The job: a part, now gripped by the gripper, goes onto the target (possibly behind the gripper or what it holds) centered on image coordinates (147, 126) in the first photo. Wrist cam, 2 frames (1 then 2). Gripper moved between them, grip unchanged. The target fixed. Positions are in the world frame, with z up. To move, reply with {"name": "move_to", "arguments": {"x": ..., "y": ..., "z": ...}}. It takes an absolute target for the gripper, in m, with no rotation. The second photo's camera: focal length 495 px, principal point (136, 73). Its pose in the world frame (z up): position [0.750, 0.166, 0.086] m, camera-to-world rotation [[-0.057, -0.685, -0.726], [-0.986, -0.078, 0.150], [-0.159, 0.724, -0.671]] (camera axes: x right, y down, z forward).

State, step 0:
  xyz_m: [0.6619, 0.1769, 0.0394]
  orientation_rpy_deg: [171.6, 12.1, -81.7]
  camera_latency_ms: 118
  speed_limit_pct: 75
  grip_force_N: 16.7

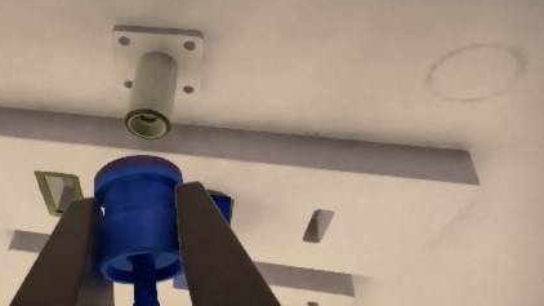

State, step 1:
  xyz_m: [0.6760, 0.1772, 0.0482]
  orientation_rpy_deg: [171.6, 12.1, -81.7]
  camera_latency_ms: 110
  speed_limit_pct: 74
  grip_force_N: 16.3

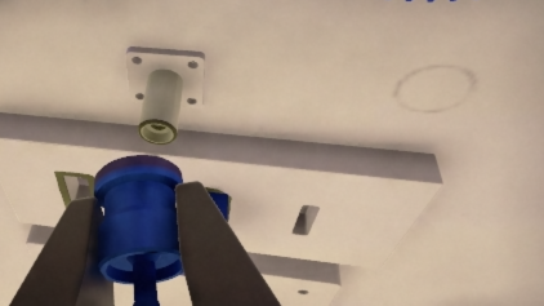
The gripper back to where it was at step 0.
{"name": "move_to", "arguments": {"x": 0.6619, "y": 0.1769, "z": 0.0394}}
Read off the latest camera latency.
110 ms
